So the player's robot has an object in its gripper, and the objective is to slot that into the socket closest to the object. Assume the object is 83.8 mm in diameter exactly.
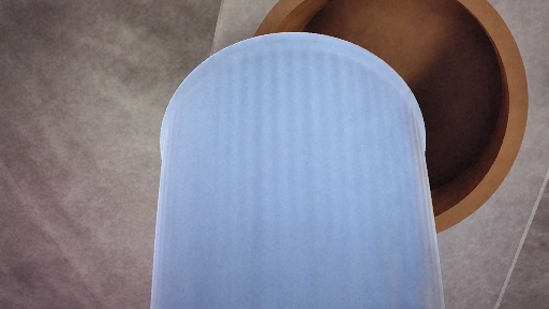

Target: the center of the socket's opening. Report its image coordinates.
(373, 107)
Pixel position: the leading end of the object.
(292, 153)
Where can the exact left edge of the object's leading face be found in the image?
(164, 164)
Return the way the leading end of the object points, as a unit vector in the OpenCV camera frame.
[0.01, -0.59, 0.81]
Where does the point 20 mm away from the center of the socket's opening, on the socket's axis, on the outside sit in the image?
(364, 116)
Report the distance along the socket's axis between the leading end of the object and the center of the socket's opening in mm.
Can't tell exactly when looking along the axis: about 5 to 27 mm. A side view would settle it.
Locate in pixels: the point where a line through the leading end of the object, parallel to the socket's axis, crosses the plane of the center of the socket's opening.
(308, 140)
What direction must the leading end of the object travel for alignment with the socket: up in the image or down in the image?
Up
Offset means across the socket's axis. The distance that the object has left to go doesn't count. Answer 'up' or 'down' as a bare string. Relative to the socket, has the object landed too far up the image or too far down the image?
down
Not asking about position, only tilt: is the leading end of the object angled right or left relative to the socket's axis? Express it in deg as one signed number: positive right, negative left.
-15
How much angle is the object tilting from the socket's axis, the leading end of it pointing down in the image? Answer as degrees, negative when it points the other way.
-23
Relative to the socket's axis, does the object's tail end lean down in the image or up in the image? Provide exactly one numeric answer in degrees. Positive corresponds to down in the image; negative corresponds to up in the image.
23
